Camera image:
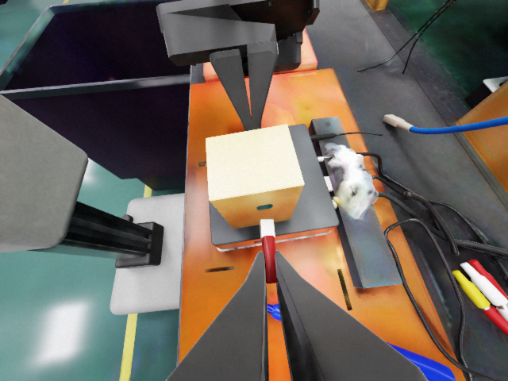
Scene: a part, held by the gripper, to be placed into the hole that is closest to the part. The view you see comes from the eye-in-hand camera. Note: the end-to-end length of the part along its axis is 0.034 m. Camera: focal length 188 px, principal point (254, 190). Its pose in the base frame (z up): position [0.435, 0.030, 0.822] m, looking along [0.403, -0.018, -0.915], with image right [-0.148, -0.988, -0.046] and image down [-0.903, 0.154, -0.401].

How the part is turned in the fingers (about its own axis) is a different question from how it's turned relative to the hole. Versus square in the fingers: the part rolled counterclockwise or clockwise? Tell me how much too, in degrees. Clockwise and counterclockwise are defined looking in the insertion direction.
Hard to tell from this view: somewhere between 27° clockwise and 9° counterclockwise. I'd look again from closer, or from another side.
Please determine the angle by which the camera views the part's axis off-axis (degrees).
76
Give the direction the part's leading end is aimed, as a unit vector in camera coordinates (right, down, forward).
[-0.05, -0.92, 0.39]
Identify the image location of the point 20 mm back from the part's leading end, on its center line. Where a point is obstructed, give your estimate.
(269, 255)
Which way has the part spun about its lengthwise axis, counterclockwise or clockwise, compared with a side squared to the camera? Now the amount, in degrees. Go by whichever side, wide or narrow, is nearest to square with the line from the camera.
Hard to tell from this view: somewhere between 33° clockwise and 2° counterclockwise. I'd look again from closer, or from another side.
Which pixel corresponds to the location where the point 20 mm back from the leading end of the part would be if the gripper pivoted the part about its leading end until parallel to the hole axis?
(272, 254)
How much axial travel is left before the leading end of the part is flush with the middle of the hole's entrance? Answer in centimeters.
0.69 cm
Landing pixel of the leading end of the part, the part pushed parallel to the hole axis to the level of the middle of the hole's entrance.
(264, 209)
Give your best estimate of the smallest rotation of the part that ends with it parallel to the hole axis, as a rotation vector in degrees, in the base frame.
[0, 1, 5]
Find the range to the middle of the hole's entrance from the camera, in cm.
11.3 cm
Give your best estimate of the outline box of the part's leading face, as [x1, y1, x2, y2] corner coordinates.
[259, 219, 273, 220]
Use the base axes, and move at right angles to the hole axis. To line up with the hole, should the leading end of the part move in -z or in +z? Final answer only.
+z
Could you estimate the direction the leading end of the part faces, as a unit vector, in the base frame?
[1.00, -0.10, 0.01]
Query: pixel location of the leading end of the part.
(266, 220)
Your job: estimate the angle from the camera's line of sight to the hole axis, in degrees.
72
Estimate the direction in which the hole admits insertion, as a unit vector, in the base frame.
[1.00, 0.00, 0.00]
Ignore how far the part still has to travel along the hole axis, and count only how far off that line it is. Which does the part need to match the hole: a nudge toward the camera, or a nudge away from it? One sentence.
It needs a nudge toward the camera.
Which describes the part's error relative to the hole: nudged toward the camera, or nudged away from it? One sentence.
It's nudged away from the camera.
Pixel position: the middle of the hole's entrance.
(264, 207)
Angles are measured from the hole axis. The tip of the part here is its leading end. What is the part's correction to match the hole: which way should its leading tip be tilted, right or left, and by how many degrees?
Left, 6 degrees
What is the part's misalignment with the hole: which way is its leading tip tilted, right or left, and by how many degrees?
Right, 6 degrees
